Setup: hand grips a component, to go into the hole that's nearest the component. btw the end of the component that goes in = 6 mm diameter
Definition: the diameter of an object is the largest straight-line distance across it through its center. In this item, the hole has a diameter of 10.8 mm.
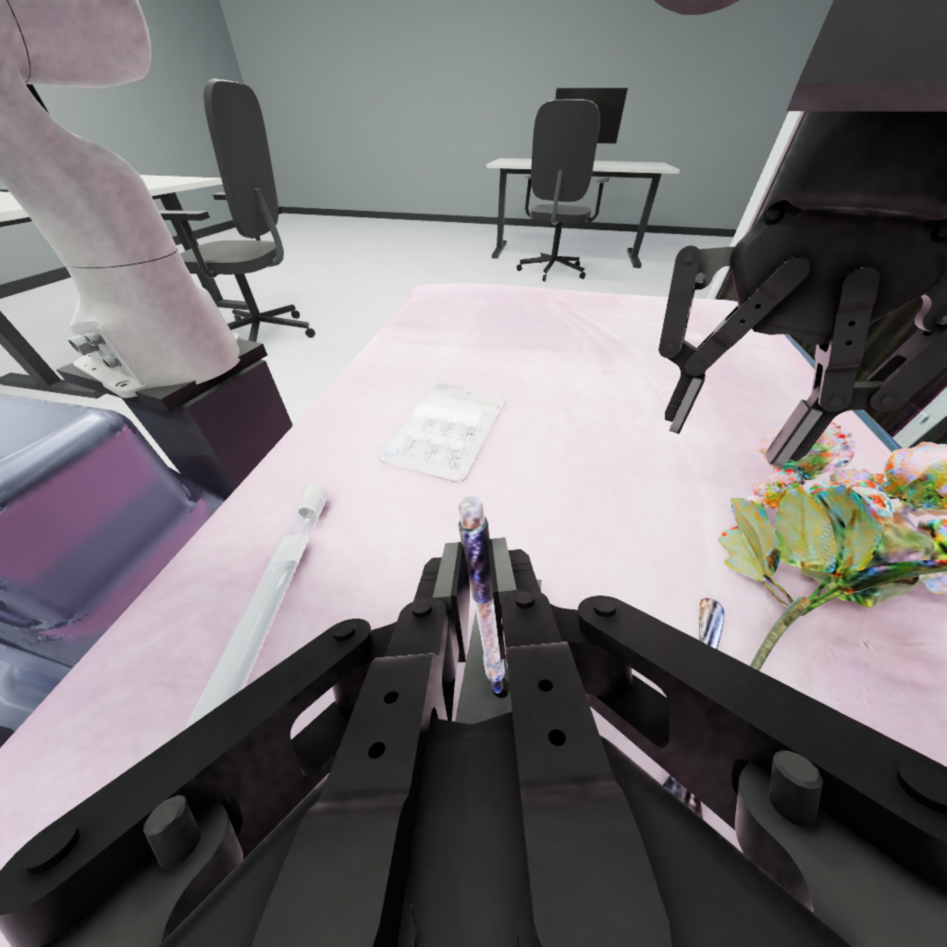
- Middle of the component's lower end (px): (497, 688)
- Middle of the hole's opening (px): (500, 687)
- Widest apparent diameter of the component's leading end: 11 px
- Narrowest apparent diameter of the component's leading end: 10 px
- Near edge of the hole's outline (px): (498, 697)
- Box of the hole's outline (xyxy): [491, 677, 510, 698]
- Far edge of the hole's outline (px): (502, 677)
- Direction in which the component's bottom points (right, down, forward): [0.11, 0.80, 0.59]
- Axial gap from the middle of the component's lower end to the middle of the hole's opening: 0.0073 m
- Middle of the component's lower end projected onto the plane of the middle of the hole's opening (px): (497, 692)
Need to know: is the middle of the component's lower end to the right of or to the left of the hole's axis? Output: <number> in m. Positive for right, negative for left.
-0.0016
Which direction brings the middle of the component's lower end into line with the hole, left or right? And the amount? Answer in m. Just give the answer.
0.0016 m right
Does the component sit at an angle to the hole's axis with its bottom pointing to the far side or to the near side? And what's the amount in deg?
6° to the near side
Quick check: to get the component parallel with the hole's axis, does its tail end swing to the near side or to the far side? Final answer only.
Near side
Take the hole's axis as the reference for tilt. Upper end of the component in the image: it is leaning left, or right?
left
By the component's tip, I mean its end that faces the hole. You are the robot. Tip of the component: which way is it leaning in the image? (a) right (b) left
a
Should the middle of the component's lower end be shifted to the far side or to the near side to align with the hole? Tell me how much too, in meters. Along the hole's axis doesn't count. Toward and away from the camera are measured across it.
0.0030 m to the far side
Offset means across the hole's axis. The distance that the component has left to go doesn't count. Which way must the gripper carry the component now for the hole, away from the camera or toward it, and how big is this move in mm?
Away from the camera, 3.0 mm.
